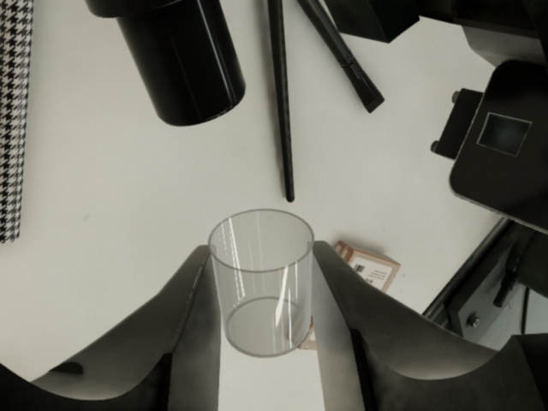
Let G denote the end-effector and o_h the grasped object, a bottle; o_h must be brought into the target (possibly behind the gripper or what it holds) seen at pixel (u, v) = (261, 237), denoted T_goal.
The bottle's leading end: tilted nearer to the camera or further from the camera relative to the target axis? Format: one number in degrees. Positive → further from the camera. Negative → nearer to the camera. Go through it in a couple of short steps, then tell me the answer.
Leading end at (203, 104)
10 mm back along its center line: (183, 51)
If it were straight, that would be at (196, 47)
The difference has a component of 0.9 px nearer to the camera
At about 2.0 px/mm, that's 0.9 / 2.0 = 0.4 mm
Its rear end leans asin(0.4 / 10) = 2° that way, so its leading end points further from the camera
Answer: 2
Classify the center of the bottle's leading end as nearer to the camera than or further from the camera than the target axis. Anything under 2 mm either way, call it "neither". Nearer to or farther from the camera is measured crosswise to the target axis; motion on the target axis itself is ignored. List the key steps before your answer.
Leading end at (203, 104), target at (261, 237)
Gap along the axis ≈ 33.8 mm
Pushed straight in, it lands at (221, 258)
Its miss has a component of 16.4 px nearer to the camera
Scale that way ≈ 2.9 px/mm
Offset = 16.4 / 2.9 = 5.7 mm
Answer: nearer
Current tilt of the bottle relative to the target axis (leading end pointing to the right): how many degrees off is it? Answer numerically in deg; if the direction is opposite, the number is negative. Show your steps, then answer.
Leading end at (203, 104)
10 mm back along its center line: (183, 51)
If it were straight, that would be at (196, 47)
The difference has a component of 13.4 px to the left
At about 6.14 px/mm, that's 13.4 / 6.14 = 2.2 mm
Its rear end leans asin(2.2 / 10) = 13° that way, so its leading end points to the right
Answer: 13
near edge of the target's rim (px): (265, 269)
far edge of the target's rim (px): (257, 209)
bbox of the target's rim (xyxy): [210, 209, 311, 270]
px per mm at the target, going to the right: 4.7
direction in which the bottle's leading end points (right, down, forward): [0.26, 0.77, 0.59]
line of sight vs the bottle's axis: 65°
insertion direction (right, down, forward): [0.04, 0.83, 0.55]
